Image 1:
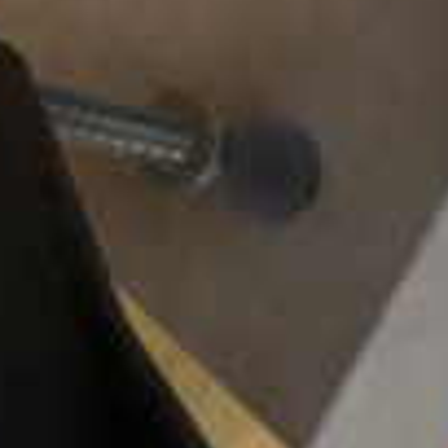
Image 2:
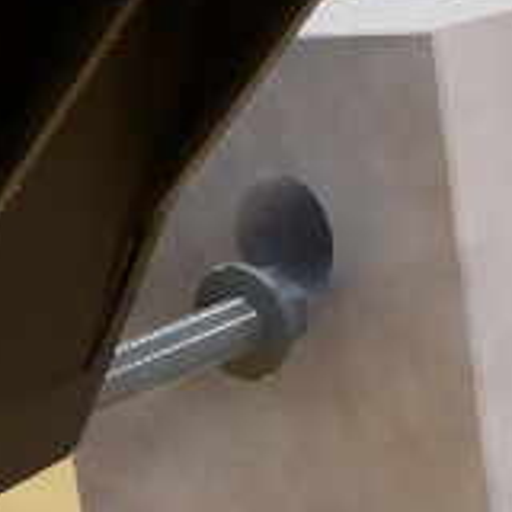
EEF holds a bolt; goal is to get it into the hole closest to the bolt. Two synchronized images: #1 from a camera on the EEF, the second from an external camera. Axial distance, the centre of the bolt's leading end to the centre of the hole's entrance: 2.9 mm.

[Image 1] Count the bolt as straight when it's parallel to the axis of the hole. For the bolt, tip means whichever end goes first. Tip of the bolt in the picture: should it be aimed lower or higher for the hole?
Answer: lower
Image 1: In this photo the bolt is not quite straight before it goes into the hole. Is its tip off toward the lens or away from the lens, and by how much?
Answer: Toward the lens, 4.0°
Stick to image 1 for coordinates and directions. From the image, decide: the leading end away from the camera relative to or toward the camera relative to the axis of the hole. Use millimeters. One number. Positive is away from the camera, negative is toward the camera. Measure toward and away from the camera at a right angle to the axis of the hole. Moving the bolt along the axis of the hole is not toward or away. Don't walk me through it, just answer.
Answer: +5.7
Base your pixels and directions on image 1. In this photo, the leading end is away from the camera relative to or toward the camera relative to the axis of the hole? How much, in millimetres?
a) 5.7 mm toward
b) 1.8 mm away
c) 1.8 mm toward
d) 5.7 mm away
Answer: d
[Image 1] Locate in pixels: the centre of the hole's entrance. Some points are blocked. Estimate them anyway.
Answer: [270, 169]
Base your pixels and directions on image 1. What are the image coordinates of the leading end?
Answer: [211, 148]
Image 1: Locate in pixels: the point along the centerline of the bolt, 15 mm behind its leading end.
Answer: [115, 125]
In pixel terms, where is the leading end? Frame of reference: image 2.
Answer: [282, 305]
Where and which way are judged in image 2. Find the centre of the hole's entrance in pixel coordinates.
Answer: [283, 237]
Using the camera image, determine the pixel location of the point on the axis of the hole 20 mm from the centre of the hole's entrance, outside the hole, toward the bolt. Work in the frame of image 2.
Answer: [124, 284]
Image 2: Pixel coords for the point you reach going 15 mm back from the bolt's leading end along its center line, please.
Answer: [173, 352]
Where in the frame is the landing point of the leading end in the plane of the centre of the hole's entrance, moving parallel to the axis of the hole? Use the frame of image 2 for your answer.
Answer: [304, 298]
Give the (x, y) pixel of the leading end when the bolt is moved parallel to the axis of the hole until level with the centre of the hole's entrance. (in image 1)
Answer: [227, 154]
